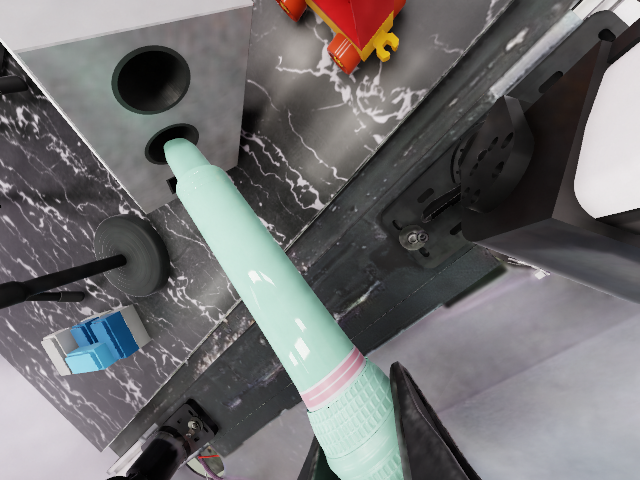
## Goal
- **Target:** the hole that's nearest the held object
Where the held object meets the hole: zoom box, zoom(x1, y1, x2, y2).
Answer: zoom(80, 30, 300, 250)
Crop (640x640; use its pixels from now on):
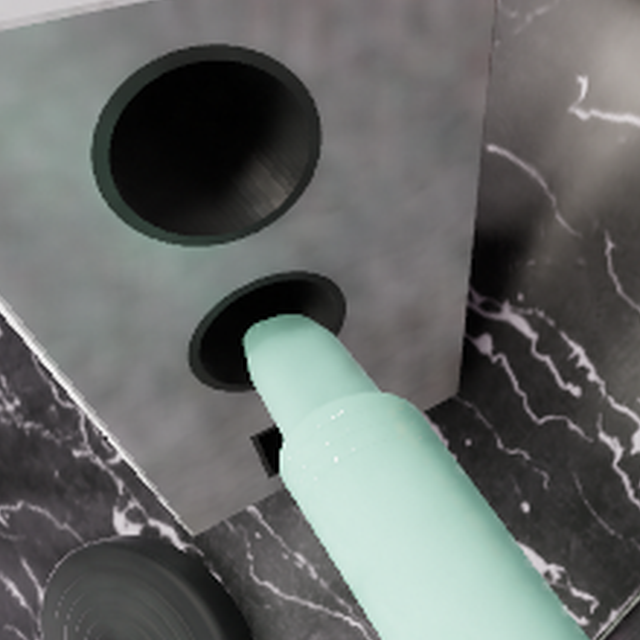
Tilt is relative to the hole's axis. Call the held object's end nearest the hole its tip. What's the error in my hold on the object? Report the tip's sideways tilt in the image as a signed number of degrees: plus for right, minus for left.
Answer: 5°
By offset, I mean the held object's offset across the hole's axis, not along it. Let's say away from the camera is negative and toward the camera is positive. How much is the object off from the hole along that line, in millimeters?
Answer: +6.8 mm
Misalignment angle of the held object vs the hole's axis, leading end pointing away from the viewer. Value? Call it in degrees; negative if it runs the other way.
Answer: 16
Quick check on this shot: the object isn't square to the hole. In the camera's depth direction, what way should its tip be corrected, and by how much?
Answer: Toward the camera, 16°
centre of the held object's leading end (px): [281, 339]
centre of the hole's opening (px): [272, 335]
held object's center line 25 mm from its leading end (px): [332, 414]
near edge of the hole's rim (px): [239, 296]
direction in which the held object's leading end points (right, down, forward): [-0.60, -0.76, 0.25]
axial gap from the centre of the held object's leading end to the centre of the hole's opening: 6.2 mm
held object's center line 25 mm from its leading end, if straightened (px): [352, 423]
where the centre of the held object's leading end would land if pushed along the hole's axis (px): [263, 318]
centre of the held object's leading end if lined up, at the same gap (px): [289, 355]
